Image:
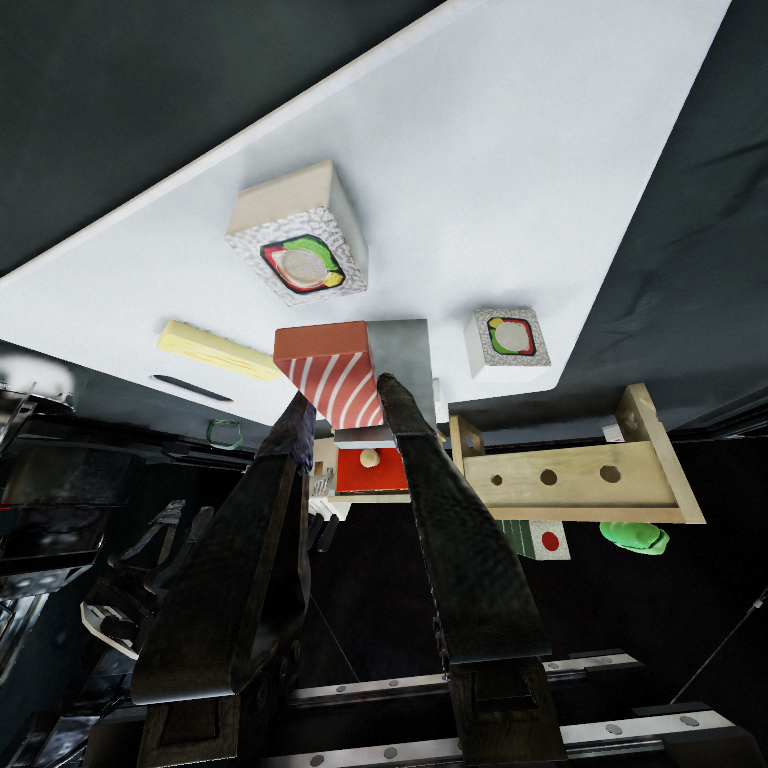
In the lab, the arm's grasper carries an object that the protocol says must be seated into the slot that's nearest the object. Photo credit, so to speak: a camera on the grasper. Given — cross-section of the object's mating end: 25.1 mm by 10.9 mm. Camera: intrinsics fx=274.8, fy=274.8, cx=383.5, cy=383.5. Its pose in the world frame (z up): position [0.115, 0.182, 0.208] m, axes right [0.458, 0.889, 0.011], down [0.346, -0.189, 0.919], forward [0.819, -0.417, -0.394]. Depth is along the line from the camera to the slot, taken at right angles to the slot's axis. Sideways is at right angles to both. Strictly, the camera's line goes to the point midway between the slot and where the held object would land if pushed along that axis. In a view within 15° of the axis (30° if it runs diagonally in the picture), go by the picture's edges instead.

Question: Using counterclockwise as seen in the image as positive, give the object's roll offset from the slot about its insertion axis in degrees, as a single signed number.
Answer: 5
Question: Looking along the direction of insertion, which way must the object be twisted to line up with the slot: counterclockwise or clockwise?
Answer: clockwise
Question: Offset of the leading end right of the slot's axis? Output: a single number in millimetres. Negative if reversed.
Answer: -8.9
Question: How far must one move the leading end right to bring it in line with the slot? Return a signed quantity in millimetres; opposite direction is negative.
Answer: 8.9
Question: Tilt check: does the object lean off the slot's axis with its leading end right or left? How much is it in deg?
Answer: 0 deg
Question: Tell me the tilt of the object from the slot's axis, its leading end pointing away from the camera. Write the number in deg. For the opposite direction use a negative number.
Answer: 1
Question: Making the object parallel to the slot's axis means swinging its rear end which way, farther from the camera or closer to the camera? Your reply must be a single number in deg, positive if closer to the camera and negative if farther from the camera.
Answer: -1
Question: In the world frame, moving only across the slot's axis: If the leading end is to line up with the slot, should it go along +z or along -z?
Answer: -z
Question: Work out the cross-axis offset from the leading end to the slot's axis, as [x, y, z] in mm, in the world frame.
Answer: [3.8, 8.5, -0.8]
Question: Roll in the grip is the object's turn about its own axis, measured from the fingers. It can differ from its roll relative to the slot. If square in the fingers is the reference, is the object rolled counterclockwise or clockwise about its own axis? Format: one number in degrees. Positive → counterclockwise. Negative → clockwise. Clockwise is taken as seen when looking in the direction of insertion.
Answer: 0
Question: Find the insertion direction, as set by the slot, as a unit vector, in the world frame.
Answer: [0.91, -0.40, 0.00]
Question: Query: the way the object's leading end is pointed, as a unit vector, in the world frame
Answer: [0.91, -0.41, -0.01]
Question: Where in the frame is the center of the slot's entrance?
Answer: (377, 416)
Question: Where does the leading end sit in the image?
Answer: (358, 417)
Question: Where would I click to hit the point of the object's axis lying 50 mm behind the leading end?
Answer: (339, 378)
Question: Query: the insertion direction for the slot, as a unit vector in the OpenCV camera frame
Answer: [0.06, 0.39, 0.92]
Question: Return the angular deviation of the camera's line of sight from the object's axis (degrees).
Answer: 18 deg
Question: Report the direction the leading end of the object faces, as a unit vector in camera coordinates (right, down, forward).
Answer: [0.05, 0.39, 0.92]
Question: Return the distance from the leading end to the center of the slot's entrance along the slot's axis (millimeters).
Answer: 2.1 mm
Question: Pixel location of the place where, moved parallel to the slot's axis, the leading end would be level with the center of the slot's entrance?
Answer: (359, 418)
